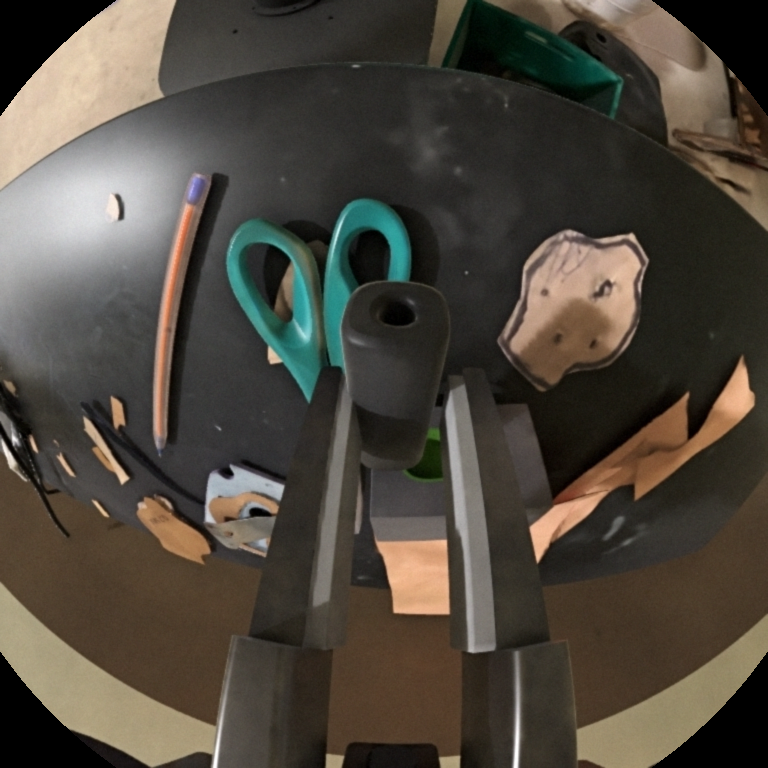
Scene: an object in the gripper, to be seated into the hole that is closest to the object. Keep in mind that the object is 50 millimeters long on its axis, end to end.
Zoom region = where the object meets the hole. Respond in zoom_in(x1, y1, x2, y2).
zoom_in(230, 230, 570, 570)
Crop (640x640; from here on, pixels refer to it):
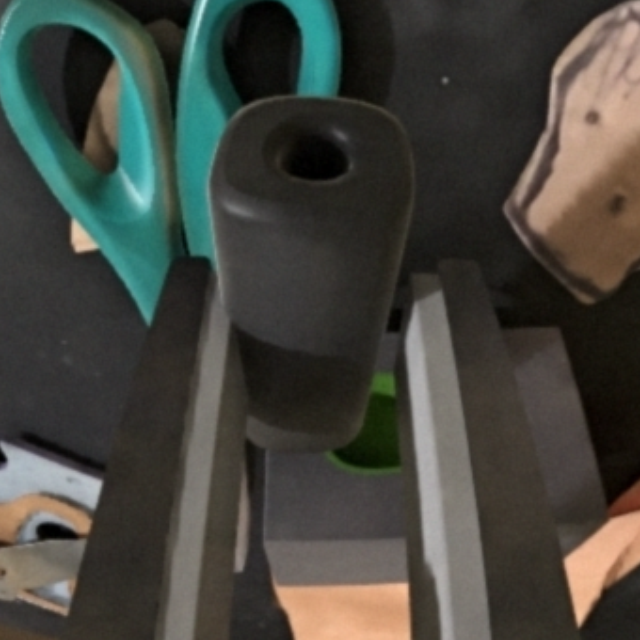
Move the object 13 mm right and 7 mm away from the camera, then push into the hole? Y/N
No. Tilt the object's back end 4 degrees left and 5 degrees away from the camera, pivoting on its leading end. Then make that move, and push it straight in.
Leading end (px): (301, 401)
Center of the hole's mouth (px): (382, 420)
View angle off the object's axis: 25 degrees
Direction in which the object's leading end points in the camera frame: [-0.02, 0.57, 0.82]
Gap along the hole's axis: 17 mm
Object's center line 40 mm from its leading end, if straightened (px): (287, 189)
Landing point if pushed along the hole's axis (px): (305, 450)
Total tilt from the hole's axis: 7 degrees
